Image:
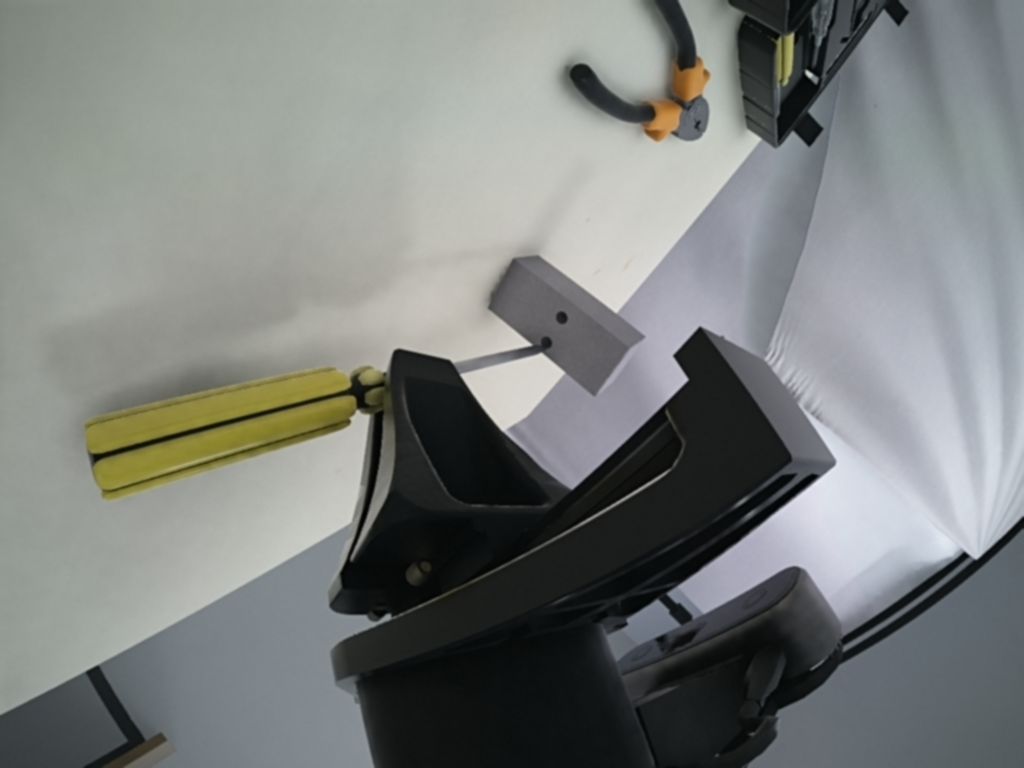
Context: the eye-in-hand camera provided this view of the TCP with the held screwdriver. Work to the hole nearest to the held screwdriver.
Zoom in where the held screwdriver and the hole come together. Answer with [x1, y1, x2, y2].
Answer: [480, 310, 580, 410]
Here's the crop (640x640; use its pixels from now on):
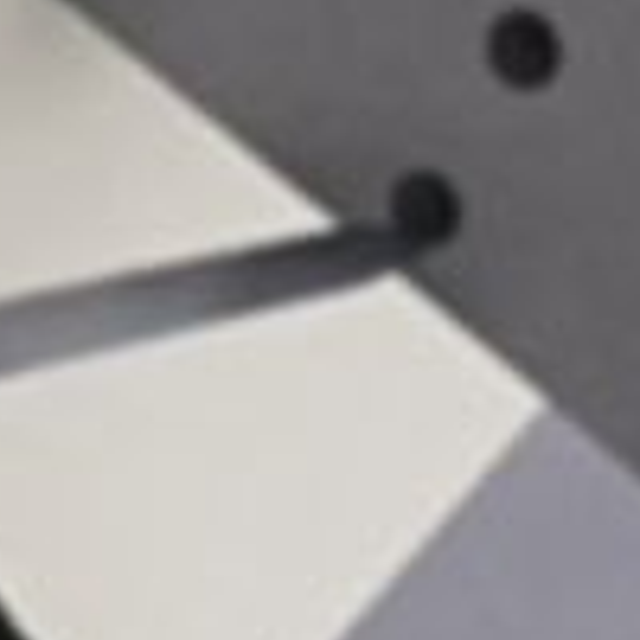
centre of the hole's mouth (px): (425, 208)
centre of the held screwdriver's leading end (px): (421, 241)
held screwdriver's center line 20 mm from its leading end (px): (260, 278)
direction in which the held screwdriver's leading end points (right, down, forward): [0.59, -0.19, 0.78]
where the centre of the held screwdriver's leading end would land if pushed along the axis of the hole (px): (433, 235)

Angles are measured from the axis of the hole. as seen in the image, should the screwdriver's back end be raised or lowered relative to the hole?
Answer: it should be lowered.
